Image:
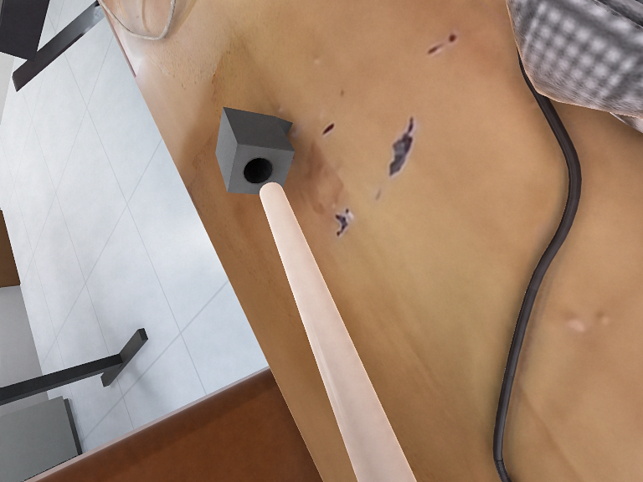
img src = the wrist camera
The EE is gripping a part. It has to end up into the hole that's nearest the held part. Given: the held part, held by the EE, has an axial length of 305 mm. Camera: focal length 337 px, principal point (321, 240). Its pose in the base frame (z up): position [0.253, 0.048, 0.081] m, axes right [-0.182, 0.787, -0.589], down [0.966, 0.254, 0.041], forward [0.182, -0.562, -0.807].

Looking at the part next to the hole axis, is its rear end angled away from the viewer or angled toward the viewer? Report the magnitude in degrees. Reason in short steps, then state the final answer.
Leading end at (271, 192)
50 mm back along its center line: (301, 261)
If it were straight, that would be at (308, 275)
The difference has a component of 14.1 px toward the viewer
At about 1.66 px/mm, that's 14.1 / 1.66 = 8.5 mm
Its rear end leans asin(8.5 / 50) = 10° that way, so its leading end points away from the viewer
=> 10° toward

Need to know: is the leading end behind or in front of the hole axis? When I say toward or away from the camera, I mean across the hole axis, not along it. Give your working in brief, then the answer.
Leading end at (271, 192), hole at (258, 171)
Gap along the axis ≈ 15.6 mm
Pushed straight in, it lands at (262, 173)
Its miss has a component of 3.9 px away from the viewer
Scale that way ≈ 1.73 px/mm
Offset = 3.9 / 1.73 = 2.3 mm
=> Behind

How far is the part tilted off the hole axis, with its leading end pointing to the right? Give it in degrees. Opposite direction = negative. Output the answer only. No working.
0

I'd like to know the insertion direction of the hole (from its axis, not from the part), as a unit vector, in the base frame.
[-0.49, -0.81, -0.32]

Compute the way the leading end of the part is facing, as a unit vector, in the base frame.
[-0.37, -0.82, -0.44]

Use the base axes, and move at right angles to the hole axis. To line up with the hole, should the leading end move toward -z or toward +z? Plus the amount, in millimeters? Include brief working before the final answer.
Move to the right ≈ -1.6 mm, along [-0.54, 0.57, -0.62]
Move away from the viewer ≈ -2.2 mm, along [0.69, -0.13, -0.71]
z: -1.6 × -0.62 + -2.2 × -0.71 = 2.6 mm
=> 2.6 mm +z

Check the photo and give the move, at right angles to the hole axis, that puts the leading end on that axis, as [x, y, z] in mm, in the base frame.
[-0.7, -0.6, 2.6]
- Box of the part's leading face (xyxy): [259, 181, 283, 203]
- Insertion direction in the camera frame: [-0.36, -0.69, 0.63]
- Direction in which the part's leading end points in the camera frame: [-0.32, -0.58, 0.75]
